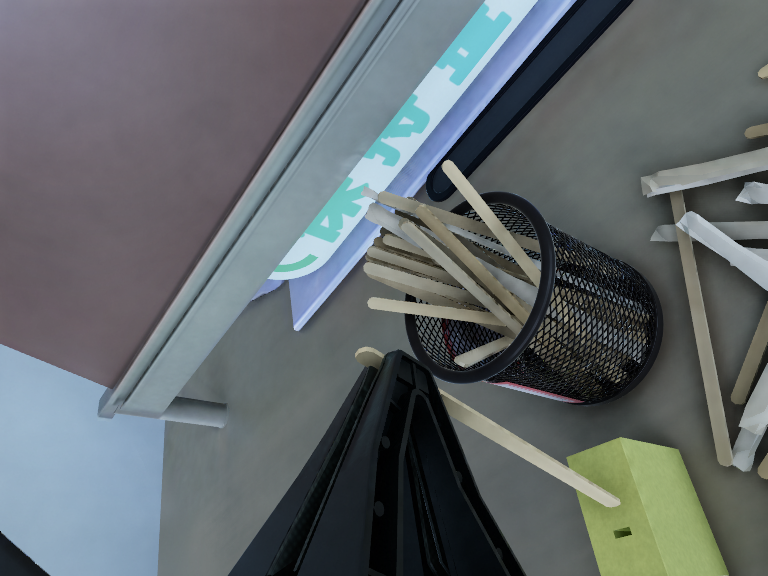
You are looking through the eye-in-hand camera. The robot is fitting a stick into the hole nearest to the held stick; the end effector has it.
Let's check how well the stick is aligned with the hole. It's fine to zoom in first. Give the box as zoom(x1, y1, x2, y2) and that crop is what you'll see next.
zoom(550, 450, 650, 550)
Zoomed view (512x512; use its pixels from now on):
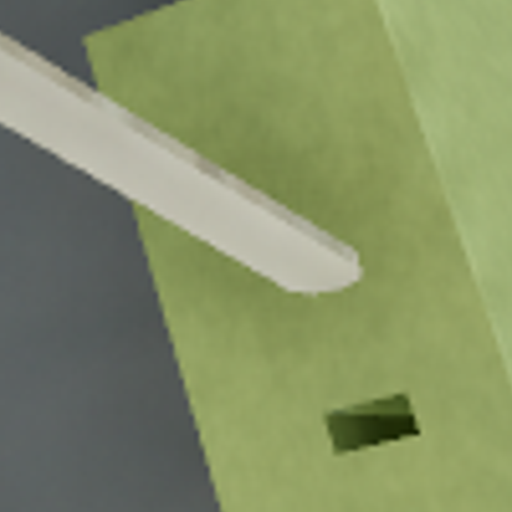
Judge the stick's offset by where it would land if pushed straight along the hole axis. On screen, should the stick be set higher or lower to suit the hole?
lower
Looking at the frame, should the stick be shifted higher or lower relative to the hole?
Lower
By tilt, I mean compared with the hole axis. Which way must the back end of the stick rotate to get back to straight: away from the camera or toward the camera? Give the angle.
Away from the camera, 5°
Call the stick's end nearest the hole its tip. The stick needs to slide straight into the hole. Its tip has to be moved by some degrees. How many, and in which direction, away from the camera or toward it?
5 degrees, toward the camera.
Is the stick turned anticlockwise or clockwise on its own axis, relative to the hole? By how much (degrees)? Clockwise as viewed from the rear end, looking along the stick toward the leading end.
4° anticlockwise
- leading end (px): [337, 279]
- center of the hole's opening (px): [370, 423]
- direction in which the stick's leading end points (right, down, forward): [0.69, 0.49, 0.53]
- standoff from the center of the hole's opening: 5.2 mm
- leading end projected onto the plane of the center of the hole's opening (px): [374, 282]
